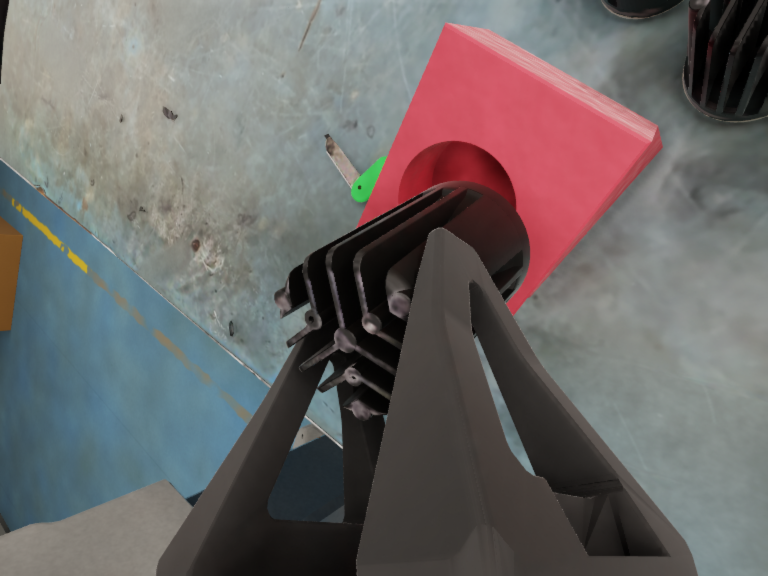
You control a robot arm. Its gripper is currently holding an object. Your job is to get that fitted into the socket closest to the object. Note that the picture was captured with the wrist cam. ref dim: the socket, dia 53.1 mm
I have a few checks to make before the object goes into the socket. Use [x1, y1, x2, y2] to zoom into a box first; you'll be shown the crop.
[280, 0, 690, 410]
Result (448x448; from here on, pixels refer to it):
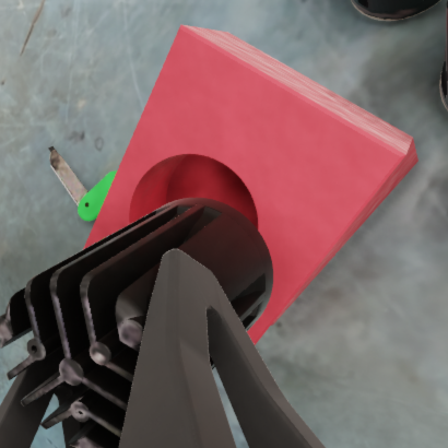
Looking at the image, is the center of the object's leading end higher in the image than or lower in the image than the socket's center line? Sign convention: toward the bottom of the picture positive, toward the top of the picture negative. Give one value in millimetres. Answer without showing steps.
+6.2
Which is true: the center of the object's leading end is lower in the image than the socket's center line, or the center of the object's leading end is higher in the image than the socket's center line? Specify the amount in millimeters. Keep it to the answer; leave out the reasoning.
lower, 6.2 mm
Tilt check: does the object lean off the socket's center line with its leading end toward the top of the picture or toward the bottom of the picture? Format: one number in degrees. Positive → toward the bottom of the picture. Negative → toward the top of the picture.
+1.6
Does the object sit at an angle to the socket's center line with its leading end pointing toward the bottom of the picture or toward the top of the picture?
down
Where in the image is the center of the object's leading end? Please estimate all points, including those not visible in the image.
(198, 272)
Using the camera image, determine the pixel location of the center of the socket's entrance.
(189, 225)
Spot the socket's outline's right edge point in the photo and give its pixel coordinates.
(257, 235)
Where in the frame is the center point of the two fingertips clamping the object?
(117, 305)
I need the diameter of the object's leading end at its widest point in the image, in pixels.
149 px
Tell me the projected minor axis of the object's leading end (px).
135 px
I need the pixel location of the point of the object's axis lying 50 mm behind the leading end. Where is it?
(126, 328)
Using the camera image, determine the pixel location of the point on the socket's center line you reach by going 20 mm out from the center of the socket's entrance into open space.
(168, 238)
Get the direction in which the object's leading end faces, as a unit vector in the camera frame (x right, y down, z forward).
[0.50, -0.35, 0.79]
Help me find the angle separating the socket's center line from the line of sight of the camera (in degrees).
26.2°
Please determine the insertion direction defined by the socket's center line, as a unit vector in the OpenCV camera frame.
[0.50, -0.38, 0.78]
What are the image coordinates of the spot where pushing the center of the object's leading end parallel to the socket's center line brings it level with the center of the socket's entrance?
(228, 246)
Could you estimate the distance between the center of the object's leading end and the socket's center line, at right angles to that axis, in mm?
17.1 mm
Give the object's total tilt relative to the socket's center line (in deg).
1.6°
